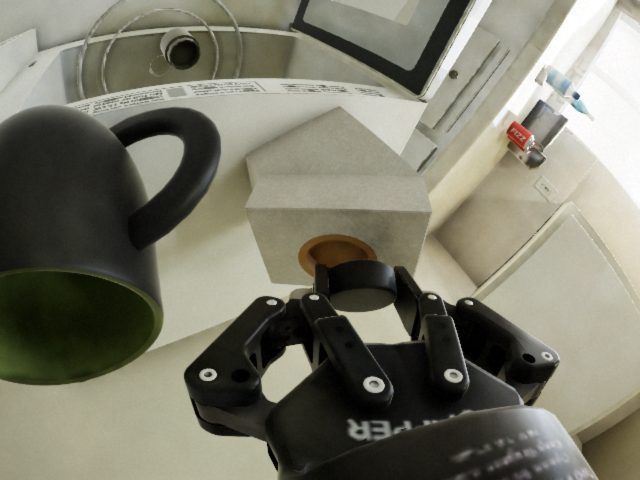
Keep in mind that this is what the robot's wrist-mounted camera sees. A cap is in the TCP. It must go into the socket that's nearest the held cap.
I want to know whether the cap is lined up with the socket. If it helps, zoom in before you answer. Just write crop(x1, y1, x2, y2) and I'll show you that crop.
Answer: crop(240, 140, 440, 340)
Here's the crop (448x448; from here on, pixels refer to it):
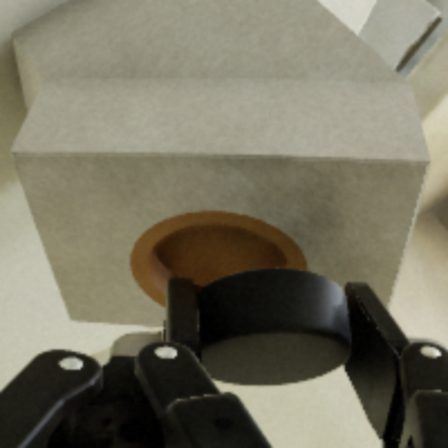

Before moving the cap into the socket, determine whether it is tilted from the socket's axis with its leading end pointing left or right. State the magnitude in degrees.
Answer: left, 5°

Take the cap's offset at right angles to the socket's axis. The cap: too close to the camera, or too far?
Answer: Too close

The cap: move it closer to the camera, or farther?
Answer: Farther

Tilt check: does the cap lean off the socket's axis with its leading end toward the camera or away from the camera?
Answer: toward

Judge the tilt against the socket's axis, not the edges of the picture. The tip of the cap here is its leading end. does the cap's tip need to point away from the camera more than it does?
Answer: yes

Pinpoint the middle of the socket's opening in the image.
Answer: [218, 272]

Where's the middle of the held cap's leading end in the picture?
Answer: [267, 303]

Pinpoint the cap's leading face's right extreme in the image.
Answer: [344, 301]

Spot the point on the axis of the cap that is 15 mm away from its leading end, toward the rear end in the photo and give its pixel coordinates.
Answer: [270, 354]

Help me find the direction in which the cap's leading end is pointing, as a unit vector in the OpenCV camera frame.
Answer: [0.02, -0.84, 0.55]

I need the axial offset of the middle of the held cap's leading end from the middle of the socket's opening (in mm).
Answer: 17.7 mm

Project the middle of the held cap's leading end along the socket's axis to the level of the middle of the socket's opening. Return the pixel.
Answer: [269, 253]
